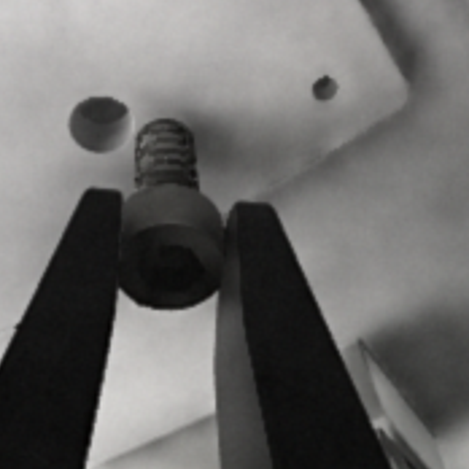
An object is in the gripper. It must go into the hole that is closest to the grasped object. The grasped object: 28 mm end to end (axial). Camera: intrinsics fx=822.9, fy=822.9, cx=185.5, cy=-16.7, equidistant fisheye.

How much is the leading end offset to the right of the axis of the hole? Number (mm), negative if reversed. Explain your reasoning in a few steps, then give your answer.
Leading end at (164, 141), hole at (101, 125)
Gap along the axis ≈ 2.3 mm
Pushed straight in, it lands at (163, 133)
Its miss has a component of 62.1 px to the right
Scale that way ≈ 7.12 px/mm
Offset = 62.1 / 7.12 = 8.7 mm
Answer: 8.7

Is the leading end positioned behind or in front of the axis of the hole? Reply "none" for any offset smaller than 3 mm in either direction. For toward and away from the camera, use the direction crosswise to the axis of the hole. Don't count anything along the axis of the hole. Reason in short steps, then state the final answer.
Leading end at (164, 141), hole at (101, 125)
Gap along the axis ≈ 2.3 mm
Pushed straight in, it lands at (163, 133)
Its miss has a component of 9.5 px away from the viewer
Scale that way ≈ 6.28 px/mm
Offset = 9.5 / 6.28 = 1.5 mm
Answer: none

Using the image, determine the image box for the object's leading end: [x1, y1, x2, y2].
[134, 115, 193, 166]

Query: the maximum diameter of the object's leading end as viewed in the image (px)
59 px

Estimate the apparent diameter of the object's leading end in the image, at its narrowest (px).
50 px

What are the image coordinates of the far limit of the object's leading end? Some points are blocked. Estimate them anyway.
(164, 166)

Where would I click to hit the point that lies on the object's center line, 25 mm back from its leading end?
(169, 251)

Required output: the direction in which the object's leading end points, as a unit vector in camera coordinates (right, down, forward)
[-0.05, -0.33, 0.94]

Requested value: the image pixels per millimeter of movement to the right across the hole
7.1

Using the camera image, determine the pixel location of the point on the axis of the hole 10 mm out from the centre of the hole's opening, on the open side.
(99, 160)

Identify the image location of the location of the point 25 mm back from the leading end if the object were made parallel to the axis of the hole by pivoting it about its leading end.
(174, 247)

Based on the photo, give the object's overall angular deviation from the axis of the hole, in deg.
2 degrees
